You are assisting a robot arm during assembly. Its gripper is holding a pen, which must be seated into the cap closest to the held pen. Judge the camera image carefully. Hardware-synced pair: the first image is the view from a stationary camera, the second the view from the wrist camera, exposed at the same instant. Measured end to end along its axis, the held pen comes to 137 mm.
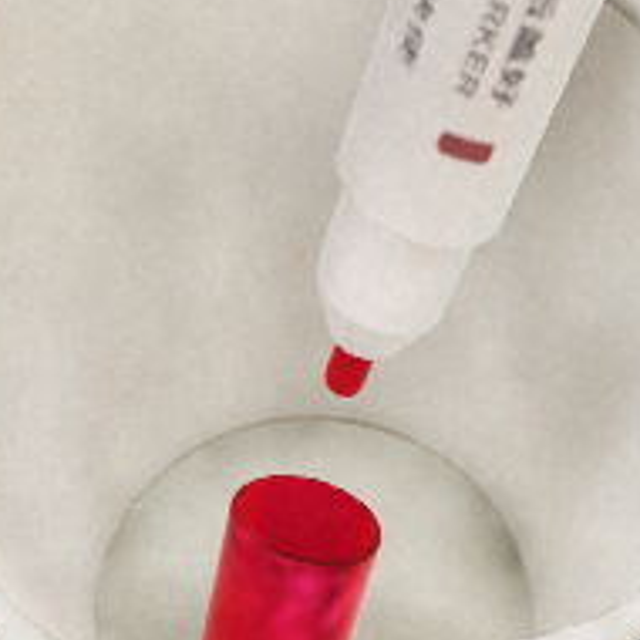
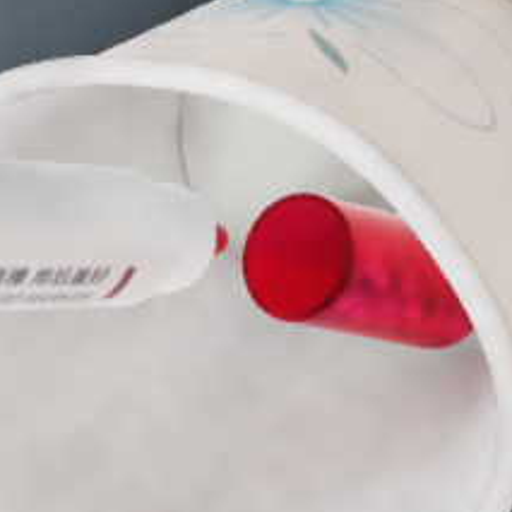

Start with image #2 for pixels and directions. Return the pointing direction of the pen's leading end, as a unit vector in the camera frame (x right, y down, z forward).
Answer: [0.62, 0.00, 0.78]

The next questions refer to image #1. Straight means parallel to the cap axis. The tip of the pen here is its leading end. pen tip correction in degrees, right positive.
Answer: 6

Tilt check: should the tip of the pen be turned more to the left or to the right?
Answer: right

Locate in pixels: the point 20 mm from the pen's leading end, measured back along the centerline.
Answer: (406, 225)

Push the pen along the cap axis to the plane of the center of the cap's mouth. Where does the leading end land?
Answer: (307, 517)

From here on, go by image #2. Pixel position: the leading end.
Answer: (216, 238)

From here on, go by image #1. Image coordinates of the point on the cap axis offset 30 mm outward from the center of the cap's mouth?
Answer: (377, 245)

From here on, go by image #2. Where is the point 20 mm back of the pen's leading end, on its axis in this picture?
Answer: (135, 237)

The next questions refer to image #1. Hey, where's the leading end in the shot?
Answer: (340, 389)

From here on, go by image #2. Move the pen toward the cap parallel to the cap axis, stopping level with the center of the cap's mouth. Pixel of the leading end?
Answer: (294, 256)

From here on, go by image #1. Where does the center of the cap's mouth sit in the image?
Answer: (307, 518)

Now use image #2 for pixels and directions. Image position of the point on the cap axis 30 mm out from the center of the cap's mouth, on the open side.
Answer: (133, 220)

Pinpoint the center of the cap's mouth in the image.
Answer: (295, 256)

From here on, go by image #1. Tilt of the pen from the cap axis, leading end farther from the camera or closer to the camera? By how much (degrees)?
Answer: 13 degrees farther

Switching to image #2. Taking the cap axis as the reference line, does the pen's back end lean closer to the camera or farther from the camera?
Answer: closer

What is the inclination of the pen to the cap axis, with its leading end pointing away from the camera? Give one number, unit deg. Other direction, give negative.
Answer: 14
